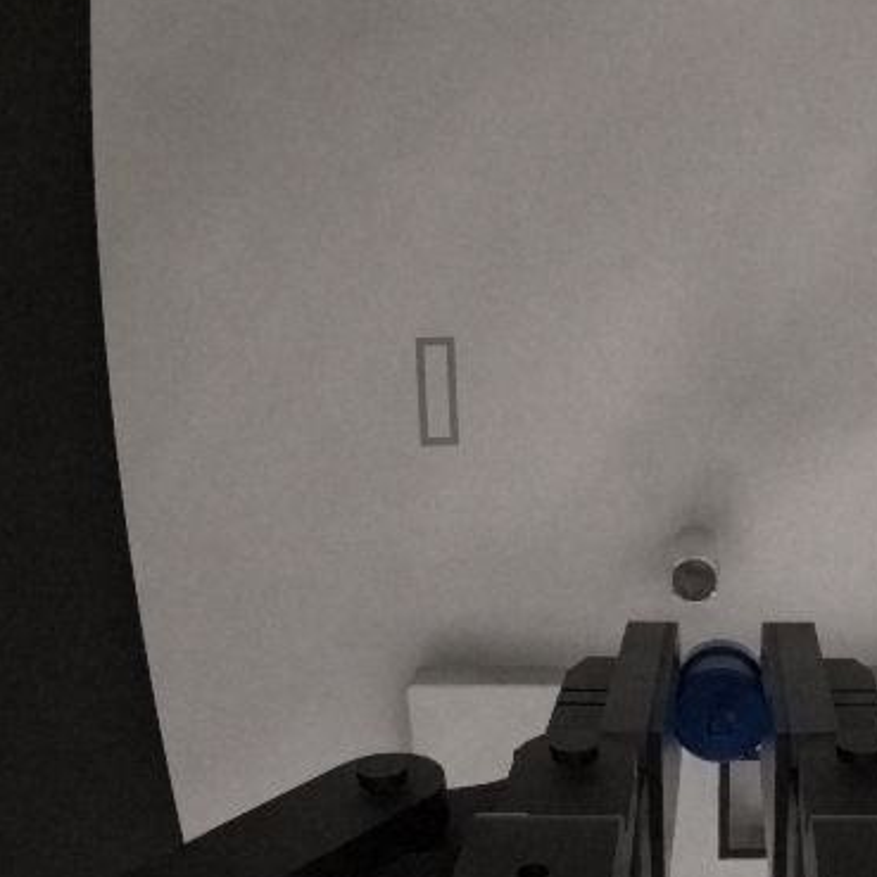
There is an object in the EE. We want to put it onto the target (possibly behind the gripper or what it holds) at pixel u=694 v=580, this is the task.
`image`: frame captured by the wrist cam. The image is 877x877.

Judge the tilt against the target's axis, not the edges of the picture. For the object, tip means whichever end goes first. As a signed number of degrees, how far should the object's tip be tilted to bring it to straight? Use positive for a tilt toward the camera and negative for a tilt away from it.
+9°
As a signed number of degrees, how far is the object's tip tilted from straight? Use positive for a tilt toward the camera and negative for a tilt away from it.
-9°
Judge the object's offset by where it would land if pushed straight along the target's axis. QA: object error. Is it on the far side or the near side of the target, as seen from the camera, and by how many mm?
Far side, 5.7 mm
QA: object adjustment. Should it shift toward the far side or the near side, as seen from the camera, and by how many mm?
Near side, 5.7 mm
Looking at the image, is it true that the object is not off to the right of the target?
No
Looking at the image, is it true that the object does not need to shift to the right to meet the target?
Yes
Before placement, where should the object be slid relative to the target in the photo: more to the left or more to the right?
It should be slid more to the left.
